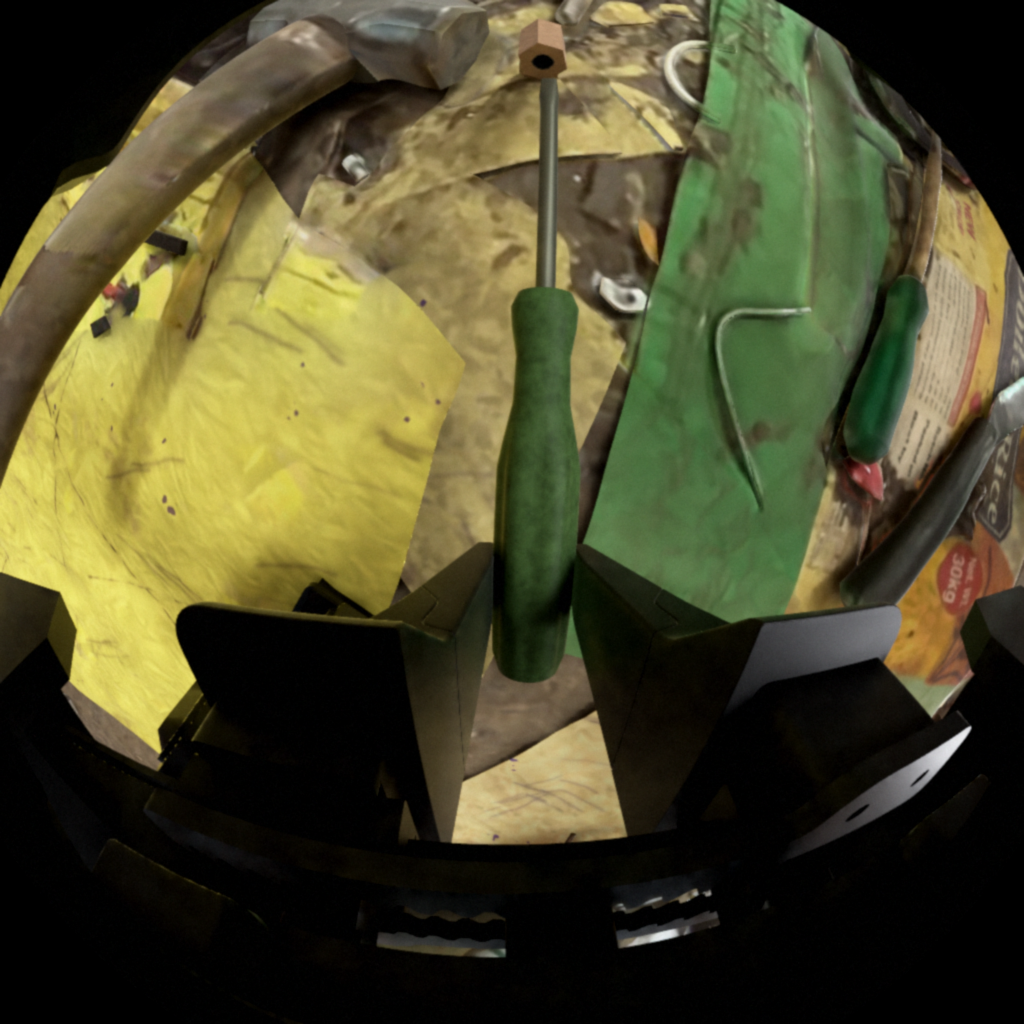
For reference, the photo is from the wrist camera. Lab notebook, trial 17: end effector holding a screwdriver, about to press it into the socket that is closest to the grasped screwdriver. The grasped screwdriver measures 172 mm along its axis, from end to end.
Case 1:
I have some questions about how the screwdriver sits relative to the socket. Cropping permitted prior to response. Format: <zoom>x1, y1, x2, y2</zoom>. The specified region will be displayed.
<zoom>460, 10, 600, 150</zoom>
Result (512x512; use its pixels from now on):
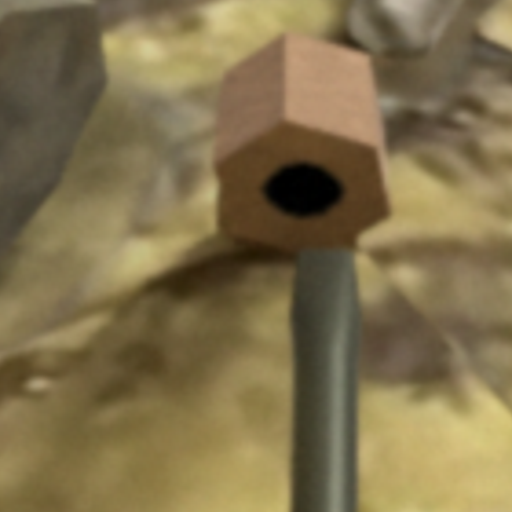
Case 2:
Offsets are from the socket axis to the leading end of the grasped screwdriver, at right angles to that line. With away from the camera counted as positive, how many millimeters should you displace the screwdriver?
3.7 mm
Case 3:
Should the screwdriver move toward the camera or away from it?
away
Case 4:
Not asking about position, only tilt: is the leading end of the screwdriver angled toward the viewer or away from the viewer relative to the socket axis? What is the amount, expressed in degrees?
18° toward
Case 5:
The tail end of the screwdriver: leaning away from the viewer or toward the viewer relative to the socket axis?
away
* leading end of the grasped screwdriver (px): (326, 252)
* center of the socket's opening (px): (303, 190)
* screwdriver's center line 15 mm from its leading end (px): (325, 375)
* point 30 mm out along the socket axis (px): (303, 326)
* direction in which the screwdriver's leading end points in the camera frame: [0.04, -0.97, -0.24]
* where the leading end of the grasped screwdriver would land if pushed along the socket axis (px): (323, 158)
